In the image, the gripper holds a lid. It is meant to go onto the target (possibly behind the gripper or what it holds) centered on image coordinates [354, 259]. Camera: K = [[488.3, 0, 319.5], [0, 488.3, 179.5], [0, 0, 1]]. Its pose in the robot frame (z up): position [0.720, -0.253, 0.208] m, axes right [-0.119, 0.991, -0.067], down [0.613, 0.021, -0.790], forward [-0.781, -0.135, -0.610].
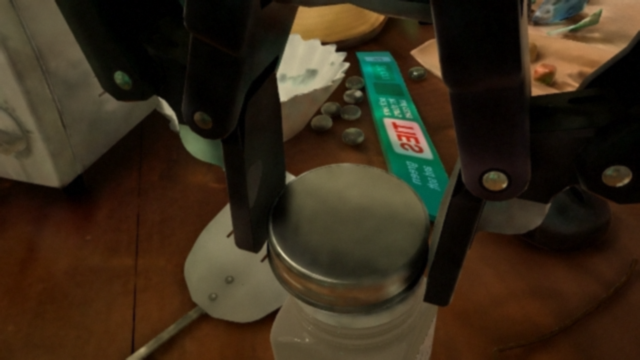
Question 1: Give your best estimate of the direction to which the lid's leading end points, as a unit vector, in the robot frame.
[-0.11, -0.06, -0.99]

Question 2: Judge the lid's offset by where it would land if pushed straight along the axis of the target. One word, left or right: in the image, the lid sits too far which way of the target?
left

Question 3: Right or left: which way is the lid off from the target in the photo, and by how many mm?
Left, 1.9 mm

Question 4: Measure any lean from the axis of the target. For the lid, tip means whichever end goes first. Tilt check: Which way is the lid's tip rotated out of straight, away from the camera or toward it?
The tip is rotated 6° away from the camera.

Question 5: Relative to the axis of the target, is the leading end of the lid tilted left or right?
Left

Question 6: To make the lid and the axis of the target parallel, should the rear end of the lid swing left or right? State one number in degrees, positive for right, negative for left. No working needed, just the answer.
-3

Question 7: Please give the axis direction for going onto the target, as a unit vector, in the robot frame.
[0.00, 0.00, -1.00]

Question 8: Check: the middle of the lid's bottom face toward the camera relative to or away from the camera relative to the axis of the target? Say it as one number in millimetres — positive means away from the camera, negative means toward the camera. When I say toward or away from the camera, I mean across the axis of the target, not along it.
0.5

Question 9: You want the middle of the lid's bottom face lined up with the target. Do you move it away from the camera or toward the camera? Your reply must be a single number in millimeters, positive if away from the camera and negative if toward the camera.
-0.5

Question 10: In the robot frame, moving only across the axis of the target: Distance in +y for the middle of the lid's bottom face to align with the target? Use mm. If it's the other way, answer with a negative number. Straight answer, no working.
1.9
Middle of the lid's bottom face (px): [347, 243]
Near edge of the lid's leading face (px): [349, 315]
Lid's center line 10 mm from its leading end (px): [347, 219]
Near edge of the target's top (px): [357, 316]
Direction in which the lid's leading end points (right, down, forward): [0.02, 0.72, 0.70]
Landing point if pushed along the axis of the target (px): [347, 257]
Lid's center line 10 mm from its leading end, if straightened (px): [346, 216]
